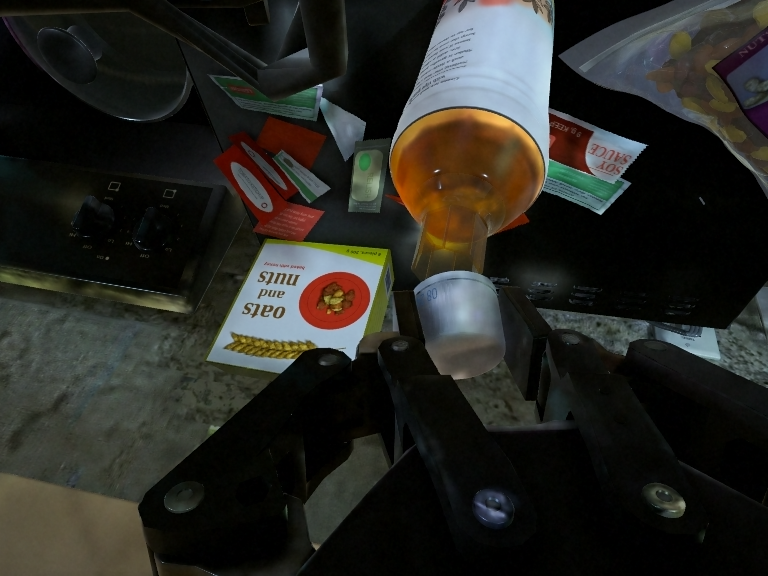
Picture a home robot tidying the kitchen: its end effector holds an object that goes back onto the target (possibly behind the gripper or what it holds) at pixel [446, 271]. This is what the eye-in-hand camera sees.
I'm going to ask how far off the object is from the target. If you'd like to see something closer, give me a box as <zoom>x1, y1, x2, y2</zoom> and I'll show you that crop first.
<zoom>340, 200, 530, 390</zoom>
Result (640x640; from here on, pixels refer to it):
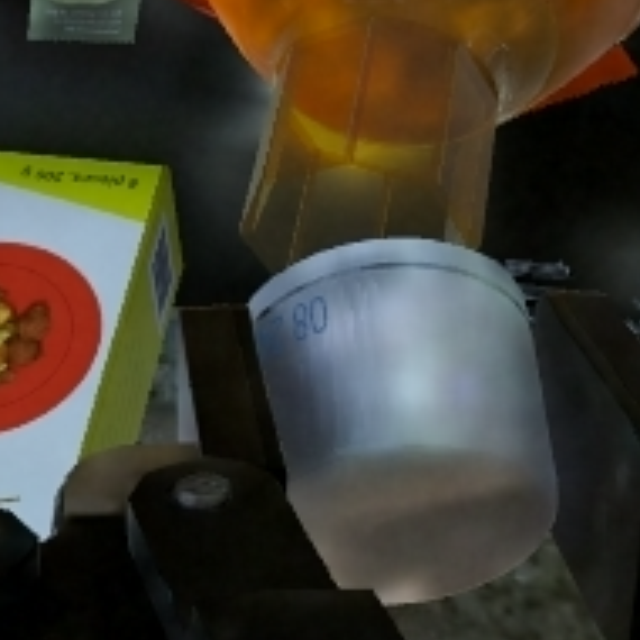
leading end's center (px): x=379, y=334
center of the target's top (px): x=357, y=239
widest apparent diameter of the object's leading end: 294 px
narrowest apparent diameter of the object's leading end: 177 px
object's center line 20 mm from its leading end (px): x=401, y=495
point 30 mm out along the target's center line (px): x=318, y=478
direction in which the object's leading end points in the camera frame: [-0.02, -0.77, 0.64]
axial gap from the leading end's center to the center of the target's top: 8 mm
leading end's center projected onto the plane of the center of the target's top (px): x=388, y=276
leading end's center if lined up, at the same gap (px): x=347, y=297
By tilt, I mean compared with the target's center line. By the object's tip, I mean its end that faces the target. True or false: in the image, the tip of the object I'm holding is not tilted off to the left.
False
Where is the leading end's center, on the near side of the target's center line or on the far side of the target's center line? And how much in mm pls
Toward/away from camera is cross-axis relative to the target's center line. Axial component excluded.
far side, 5 mm
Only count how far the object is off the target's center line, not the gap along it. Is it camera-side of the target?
No.
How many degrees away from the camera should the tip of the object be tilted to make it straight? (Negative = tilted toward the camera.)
-2.4°
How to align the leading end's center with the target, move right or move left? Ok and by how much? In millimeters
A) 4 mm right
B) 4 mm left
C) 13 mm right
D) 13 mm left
B
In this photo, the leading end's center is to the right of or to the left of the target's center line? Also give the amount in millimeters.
right, 4 mm
